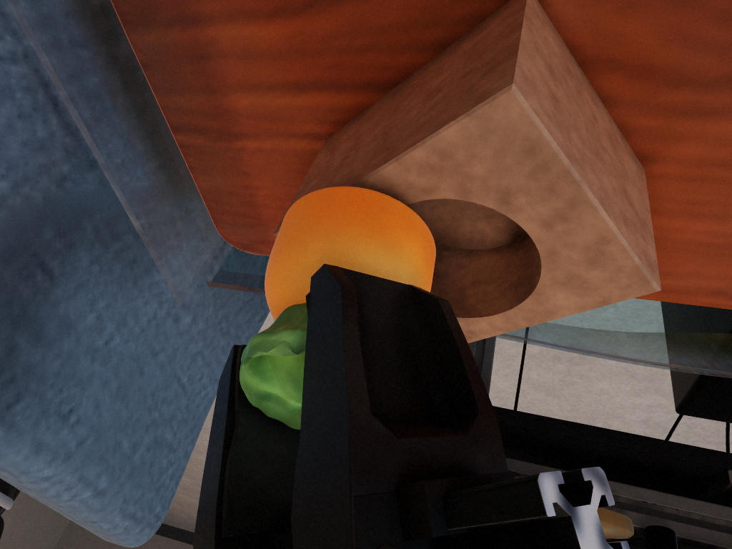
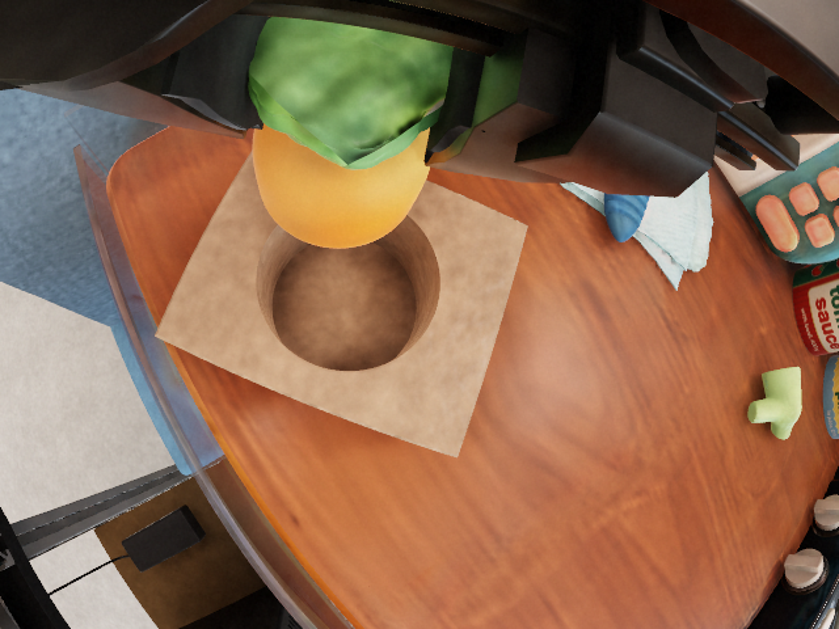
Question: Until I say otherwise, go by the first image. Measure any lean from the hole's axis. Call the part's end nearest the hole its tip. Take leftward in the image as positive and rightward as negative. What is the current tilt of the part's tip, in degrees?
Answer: 5.1°
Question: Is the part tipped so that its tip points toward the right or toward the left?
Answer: Its tip points toward the left.
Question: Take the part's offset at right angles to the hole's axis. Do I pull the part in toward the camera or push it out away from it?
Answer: Push it out away from the camera, 3.4 mm.
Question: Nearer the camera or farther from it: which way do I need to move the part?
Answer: Farther from it.
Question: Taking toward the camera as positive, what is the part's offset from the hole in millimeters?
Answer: 3.4 mm
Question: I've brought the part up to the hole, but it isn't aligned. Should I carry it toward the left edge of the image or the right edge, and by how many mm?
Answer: The right edge, 23.2 mm
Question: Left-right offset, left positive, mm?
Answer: 23.2 mm
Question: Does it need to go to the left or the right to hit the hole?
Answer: right
